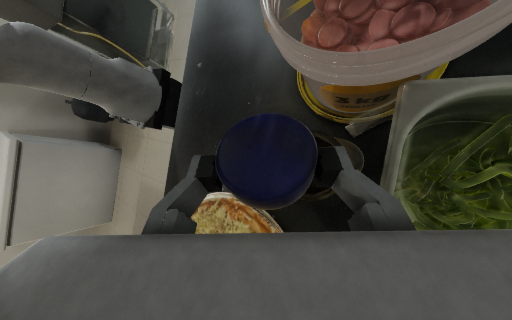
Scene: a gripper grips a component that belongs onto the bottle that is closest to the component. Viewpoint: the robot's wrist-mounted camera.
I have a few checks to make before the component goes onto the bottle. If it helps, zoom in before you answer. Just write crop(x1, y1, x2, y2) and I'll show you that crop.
crop(210, 40, 390, 220)
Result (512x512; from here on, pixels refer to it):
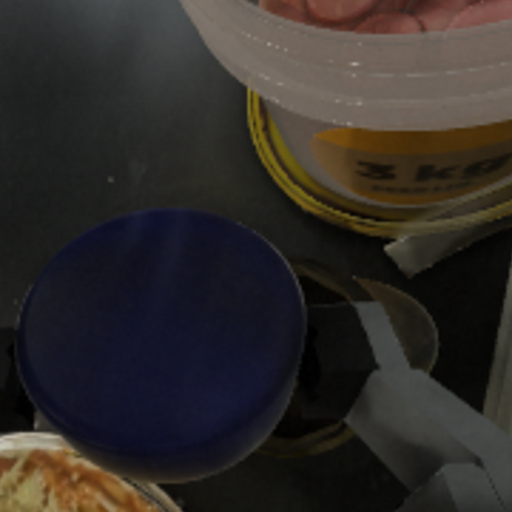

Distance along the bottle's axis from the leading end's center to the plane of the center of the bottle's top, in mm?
Can't tell exactly when looking along the axis: probably 15 to 28 mm. A look from the side would settle it.

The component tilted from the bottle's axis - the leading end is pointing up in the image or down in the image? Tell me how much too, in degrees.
Down, 27 deg

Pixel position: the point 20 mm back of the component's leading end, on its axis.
x=150, y=308

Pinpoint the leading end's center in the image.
x=163, y=357

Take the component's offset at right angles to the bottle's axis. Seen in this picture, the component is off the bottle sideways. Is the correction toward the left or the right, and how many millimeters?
Toward the right, 18.7 mm

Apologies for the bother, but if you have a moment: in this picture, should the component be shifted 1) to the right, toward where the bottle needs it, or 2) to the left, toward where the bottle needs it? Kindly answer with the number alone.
1

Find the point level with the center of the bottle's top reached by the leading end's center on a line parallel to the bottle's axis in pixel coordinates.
x=196, y=358

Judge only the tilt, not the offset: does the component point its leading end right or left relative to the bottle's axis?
Left

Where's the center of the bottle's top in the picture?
x=266, y=354

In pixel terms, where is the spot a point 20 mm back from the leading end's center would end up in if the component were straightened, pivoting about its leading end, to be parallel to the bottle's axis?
x=122, y=355

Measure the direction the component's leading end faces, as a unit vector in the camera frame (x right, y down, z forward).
[0.18, 0.50, 0.85]
